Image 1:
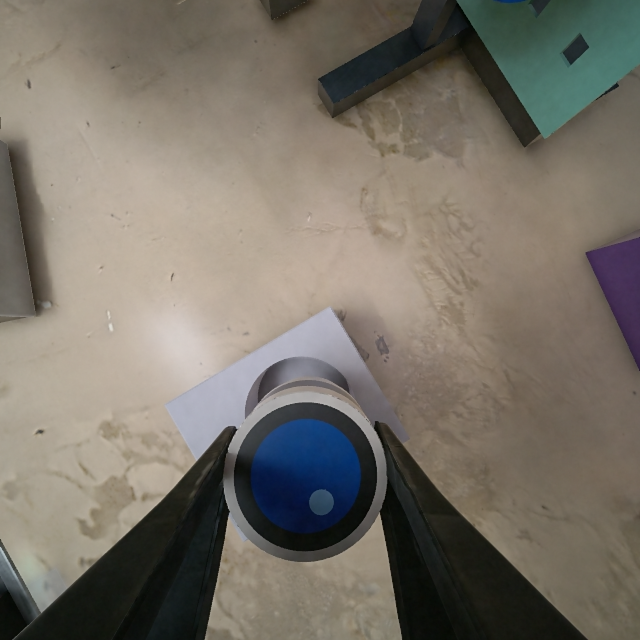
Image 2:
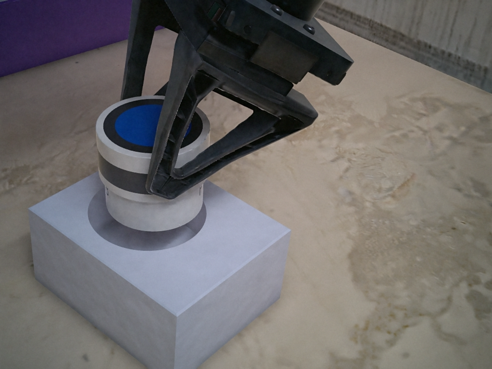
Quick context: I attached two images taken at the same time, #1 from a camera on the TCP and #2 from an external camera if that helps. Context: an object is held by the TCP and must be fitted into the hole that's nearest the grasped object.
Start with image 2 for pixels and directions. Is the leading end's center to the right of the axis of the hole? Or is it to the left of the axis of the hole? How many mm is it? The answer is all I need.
Right, 3 mm
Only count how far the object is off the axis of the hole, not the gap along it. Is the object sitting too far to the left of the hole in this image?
No
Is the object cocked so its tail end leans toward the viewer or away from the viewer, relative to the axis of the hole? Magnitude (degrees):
0 deg
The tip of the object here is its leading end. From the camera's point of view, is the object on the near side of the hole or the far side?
The far side.
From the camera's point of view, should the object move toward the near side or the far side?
Toward the near side.
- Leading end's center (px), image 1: [309, 423]
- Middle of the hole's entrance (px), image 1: [301, 412]
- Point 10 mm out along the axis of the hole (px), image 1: [299, 420]
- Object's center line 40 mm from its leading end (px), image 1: [306, 465]
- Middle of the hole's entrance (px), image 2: [147, 210]
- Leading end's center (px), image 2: [154, 200]
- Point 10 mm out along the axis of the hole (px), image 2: [148, 195]
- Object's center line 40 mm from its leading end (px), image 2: [153, 135]
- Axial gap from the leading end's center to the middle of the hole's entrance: 3 mm
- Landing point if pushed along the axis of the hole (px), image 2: [154, 204]
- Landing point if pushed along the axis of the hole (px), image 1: [309, 421]
